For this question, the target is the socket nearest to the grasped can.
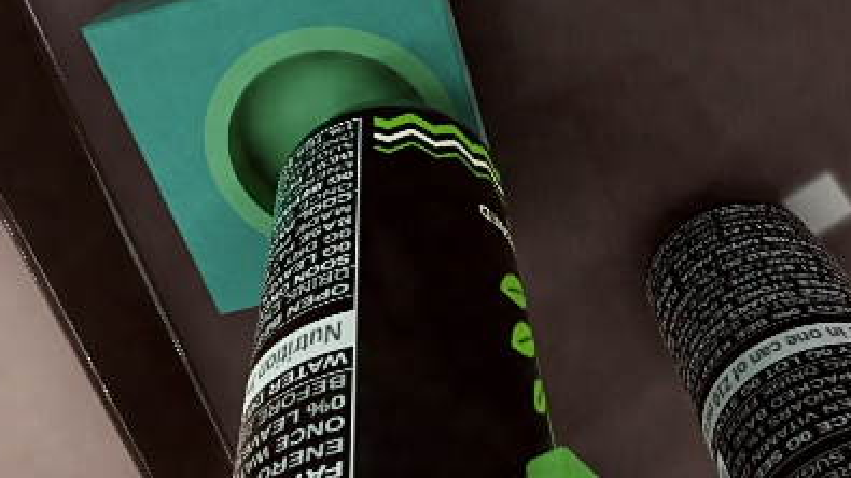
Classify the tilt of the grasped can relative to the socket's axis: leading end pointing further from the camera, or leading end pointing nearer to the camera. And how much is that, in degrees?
Nearer, 12°

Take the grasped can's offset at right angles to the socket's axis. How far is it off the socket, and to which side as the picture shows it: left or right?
15 mm to the right

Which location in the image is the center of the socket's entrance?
(333, 149)

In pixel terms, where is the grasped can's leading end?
(389, 166)

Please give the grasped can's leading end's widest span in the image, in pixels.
174 px

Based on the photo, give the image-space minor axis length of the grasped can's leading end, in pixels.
130 px

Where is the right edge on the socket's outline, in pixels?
(436, 168)

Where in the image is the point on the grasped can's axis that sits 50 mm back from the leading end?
(394, 338)

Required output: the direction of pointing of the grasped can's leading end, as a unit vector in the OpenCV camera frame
[-0.08, -0.59, 0.81]

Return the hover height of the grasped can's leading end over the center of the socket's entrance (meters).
0.008 m

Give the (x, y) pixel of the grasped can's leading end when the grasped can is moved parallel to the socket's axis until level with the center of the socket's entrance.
(391, 150)
